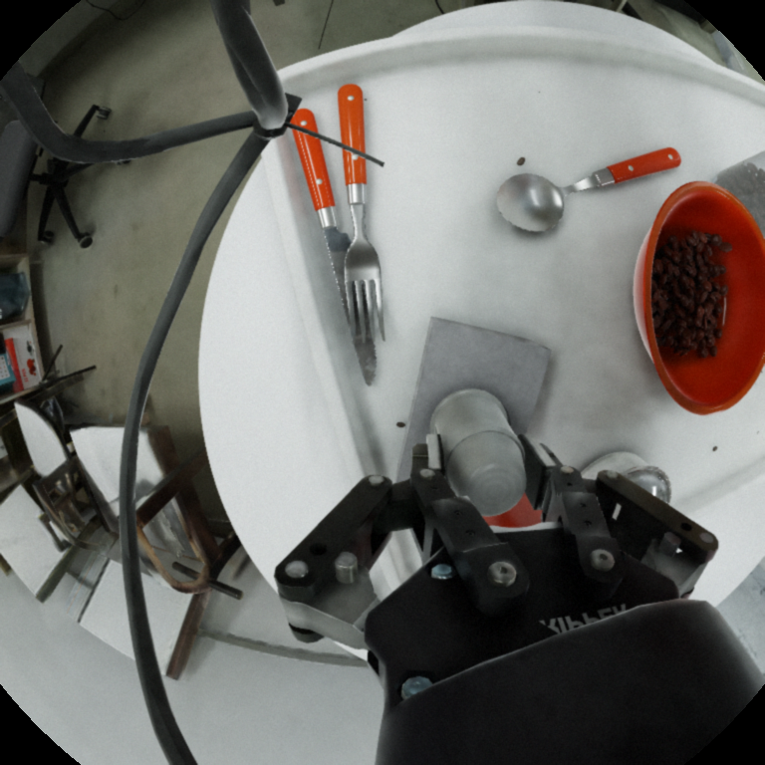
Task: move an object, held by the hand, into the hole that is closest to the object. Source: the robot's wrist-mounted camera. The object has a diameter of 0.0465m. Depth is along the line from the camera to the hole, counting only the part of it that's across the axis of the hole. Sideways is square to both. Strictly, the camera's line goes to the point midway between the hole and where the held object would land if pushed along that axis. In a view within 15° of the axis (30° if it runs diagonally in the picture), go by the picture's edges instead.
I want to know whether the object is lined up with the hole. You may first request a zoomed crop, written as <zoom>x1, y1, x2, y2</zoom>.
<zoom>380, 350, 550, 520</zoom>
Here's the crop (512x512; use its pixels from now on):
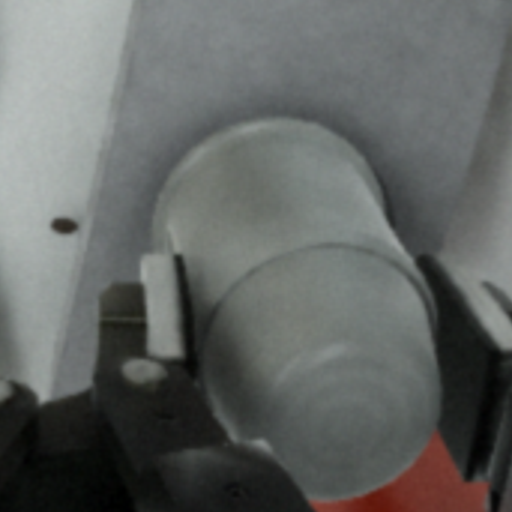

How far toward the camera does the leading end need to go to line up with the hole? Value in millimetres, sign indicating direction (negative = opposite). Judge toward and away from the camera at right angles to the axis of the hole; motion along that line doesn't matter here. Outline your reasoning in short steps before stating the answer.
Leading end at (269,229), hole at (278,240)
Gap along the axis ≈ 3.2 mm
Pushed straight in, it lands at (267,223)
Its miss has a component of 19.9 px toward the camera
Scale that way ≈ 4.54 px/mm
Offset = 19.9 / 4.54 = 4.4 mm
=> -4.4

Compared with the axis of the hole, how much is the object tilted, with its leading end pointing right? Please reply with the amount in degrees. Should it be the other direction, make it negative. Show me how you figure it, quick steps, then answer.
Leading end at (269,229)
50 mm back along its center line: (317,352)
If it were straight, that would be at (309,356)
The difference has a component of 8.8 px right
At about 6.59 px/mm, that's 8.8 / 6.59 = 1.3 mm
Its back end leans asin(1.3 / 50) = 1° that way, so its leading end points left
=> -1
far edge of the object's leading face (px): (300,326)
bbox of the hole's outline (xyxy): [160, 125, 394, 344]
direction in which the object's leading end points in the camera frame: [0.09, -0.25, 0.96]
